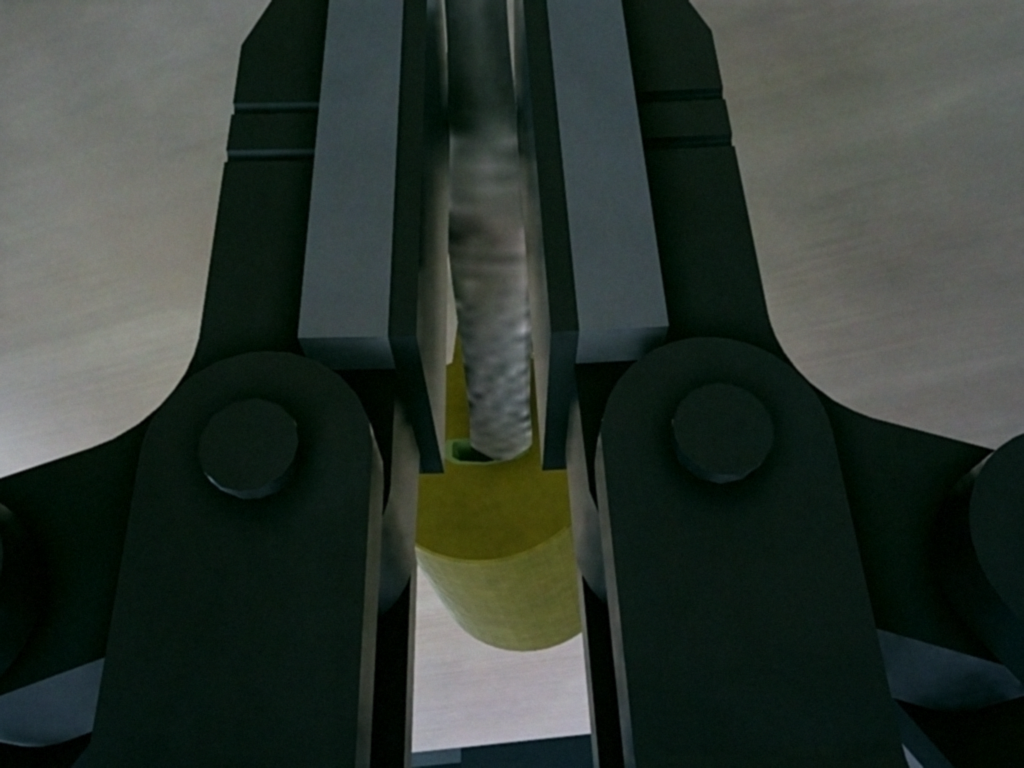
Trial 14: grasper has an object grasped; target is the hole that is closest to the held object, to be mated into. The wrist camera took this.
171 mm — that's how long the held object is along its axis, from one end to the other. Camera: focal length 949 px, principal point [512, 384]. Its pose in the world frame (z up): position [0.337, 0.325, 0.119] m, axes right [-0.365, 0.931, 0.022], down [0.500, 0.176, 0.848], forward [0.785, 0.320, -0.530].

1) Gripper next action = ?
Swing the object's rear end 6° left and 6° farther from the camera, pivoting on its leading end. Move the object 2.2 mm left and 3.2 mm farther from the camera. Then guide it straight in.
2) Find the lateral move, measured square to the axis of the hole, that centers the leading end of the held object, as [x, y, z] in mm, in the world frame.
[1.5, -2.6, -2.5]
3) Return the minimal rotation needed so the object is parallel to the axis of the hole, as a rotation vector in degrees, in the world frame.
[2, -4, 8]
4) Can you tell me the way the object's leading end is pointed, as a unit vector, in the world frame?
[0.92, 0.38, -0.07]
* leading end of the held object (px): [502, 455]
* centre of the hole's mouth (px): [486, 450]
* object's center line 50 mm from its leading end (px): [493, 284]
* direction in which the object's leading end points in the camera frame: [0.01, 0.47, 0.89]
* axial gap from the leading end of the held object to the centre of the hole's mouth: 2.3 mm
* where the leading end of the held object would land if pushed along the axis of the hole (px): [504, 462]
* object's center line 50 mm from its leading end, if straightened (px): [434, 262]
